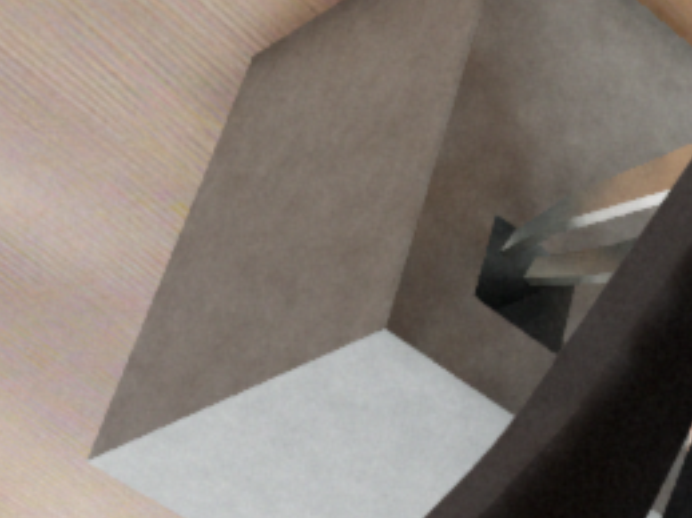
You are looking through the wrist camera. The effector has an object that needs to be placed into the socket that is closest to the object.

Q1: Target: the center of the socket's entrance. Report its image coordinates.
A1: [527, 284]
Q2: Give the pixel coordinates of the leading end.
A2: [521, 258]
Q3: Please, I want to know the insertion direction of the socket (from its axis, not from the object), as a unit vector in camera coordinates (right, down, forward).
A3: [-0.71, 0.38, 0.59]
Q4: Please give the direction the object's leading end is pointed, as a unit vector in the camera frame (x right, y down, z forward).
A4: [-0.67, 0.28, 0.69]
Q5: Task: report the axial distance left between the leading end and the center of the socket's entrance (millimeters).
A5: 1.4 mm
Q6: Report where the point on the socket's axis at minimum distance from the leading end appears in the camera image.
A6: [537, 280]
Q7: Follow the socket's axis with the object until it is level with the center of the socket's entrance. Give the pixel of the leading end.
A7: [511, 263]
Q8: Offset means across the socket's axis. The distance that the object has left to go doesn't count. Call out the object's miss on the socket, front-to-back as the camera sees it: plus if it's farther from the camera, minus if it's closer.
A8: -0.8 mm
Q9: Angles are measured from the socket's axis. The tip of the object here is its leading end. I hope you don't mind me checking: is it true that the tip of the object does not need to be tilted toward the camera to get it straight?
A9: No
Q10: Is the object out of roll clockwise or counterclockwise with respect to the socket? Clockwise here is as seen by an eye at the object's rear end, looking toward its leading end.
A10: Clockwise
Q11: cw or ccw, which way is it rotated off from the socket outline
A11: cw
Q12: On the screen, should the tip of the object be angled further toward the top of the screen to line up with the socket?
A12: No
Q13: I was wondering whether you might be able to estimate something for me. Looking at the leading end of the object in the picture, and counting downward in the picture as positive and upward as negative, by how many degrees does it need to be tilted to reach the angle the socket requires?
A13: +5°
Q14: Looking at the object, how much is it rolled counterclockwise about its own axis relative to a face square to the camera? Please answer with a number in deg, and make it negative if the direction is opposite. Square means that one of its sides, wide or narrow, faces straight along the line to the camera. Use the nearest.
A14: 32
